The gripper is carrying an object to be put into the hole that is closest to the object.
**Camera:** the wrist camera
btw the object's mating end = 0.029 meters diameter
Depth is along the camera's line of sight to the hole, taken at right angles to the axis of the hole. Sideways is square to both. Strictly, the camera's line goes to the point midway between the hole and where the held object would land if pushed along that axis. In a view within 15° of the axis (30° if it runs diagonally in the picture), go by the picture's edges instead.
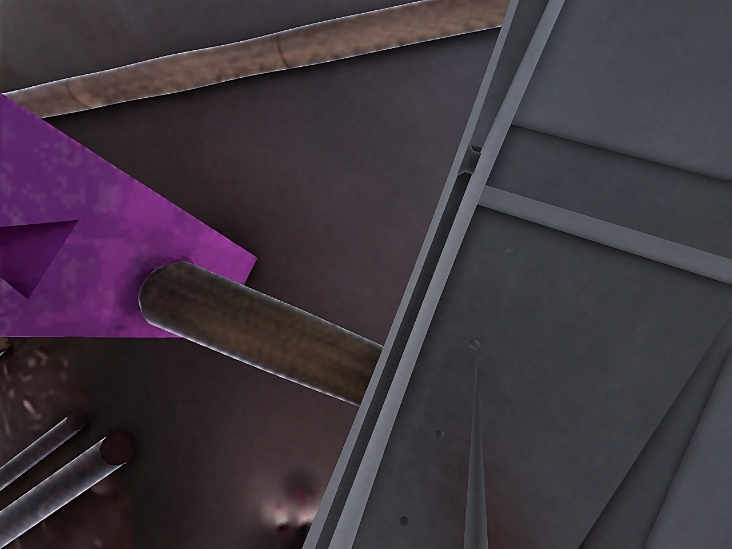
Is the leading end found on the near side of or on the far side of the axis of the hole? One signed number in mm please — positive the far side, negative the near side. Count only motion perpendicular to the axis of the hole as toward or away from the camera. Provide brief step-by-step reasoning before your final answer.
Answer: Leading end at (158, 287), hole at (169, 286)
Gap along the axis ≈ 8.7 mm
Pushed straight in, it lands at (141, 279)
Its miss has a component of 27.2 px to the near side
Scale that way ≈ 1.59 px/mm
Offset = 27.2 / 1.59 = 17.1 mm
Answer: -17.1
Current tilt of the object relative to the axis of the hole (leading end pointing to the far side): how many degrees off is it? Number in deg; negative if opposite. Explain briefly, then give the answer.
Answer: Leading end at (158, 287)
50 mm back along its center line: (266, 331)
If it were straight, that would be at (261, 334)
The difference has a component of 3.6 px to the far side
At about 0.87 px/mm, that's 3.6 / 0.87 = 4.1 mm
Its tail end leans asin(4.1 / 50) = 5° that way, so its leading end points to the near side
Answer: -5
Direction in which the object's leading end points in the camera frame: [-0.93, -0.37, 0.05]
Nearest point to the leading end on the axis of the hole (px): (184, 293)
